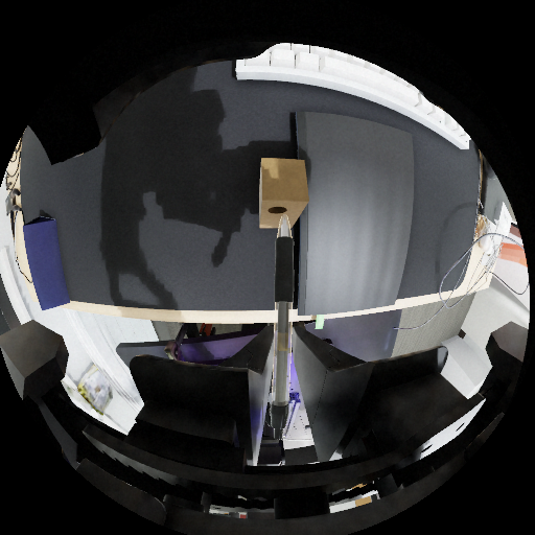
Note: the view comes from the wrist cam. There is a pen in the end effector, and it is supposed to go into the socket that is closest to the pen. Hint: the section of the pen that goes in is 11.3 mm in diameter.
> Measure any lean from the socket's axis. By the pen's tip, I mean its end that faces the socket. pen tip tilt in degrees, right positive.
2
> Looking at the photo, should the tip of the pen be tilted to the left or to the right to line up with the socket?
To the left.
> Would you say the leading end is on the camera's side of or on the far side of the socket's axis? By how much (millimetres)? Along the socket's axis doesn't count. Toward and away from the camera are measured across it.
2.5 mm to the camera's side
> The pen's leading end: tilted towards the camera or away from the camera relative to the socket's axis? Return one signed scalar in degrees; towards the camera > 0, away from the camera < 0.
-10
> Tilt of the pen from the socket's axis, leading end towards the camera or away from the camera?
Away
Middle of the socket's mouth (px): (277,210)
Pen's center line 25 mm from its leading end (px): (284,252)
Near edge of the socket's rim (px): (277,206)
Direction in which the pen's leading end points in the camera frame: [0.03, -0.97, 0.25]
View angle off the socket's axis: 68°
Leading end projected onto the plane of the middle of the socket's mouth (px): (284,208)
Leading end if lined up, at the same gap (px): (277,217)
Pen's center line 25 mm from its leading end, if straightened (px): (286,253)
